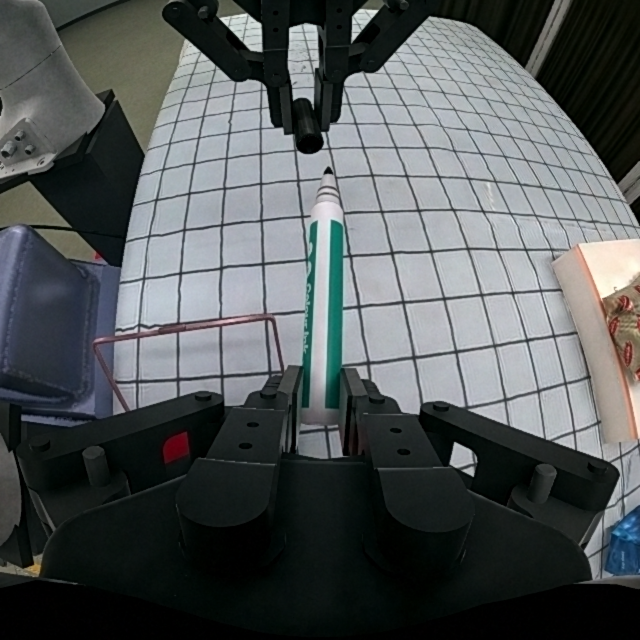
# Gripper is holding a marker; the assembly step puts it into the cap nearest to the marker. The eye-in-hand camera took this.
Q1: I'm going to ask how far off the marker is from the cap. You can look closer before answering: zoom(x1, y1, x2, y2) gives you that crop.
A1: zoom(260, 120, 370, 230)
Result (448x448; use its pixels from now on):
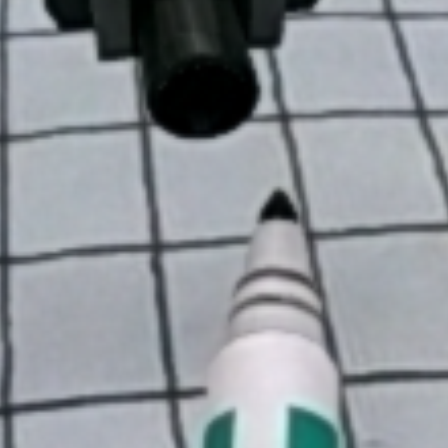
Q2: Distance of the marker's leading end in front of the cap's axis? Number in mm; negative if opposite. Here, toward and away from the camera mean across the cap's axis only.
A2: -4.6
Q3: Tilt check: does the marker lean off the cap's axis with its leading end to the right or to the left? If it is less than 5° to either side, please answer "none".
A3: right
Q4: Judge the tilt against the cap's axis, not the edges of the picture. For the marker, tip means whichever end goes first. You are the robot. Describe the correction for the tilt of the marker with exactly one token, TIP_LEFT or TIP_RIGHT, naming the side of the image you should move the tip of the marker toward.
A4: TIP_LEFT
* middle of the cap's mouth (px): (204,100)
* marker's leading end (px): (279,192)
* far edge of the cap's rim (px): (212,132)
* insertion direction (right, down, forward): [-0.15, -0.93, 0.34]
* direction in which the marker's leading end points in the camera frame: [0.04, -0.96, 0.29]
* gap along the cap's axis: 17.4 mm
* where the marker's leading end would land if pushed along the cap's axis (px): (259,112)
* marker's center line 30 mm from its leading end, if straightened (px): (321,358)
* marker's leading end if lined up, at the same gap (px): (221,180)
